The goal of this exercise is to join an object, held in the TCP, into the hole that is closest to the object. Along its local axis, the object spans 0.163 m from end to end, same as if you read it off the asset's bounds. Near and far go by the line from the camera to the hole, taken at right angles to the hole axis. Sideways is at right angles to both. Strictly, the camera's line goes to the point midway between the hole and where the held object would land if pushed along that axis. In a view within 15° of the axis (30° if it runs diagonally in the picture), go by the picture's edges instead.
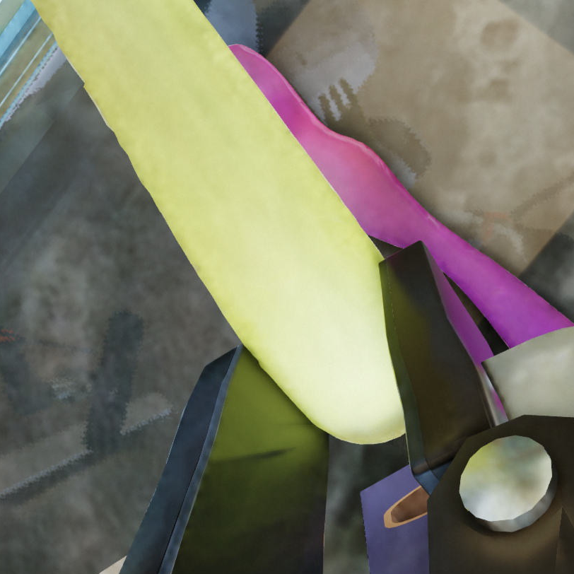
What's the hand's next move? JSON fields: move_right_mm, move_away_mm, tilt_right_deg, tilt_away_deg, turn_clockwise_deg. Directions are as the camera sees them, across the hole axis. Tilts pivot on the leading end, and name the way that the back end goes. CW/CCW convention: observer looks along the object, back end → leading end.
{"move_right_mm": 0.5, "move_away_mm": 3.5, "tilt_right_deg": 0, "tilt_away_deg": -1, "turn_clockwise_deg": 0}
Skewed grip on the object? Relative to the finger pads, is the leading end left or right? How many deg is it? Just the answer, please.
left, 1°
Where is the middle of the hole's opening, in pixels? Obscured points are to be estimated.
[450, 484]
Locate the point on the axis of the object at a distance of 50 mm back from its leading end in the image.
[206, 154]
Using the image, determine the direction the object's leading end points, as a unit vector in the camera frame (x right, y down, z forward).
[0.49, 0.79, 0.36]
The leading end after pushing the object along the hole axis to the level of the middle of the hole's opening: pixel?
[457, 499]
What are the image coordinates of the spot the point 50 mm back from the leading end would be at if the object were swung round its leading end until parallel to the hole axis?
[206, 155]
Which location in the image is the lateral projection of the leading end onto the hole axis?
[400, 415]
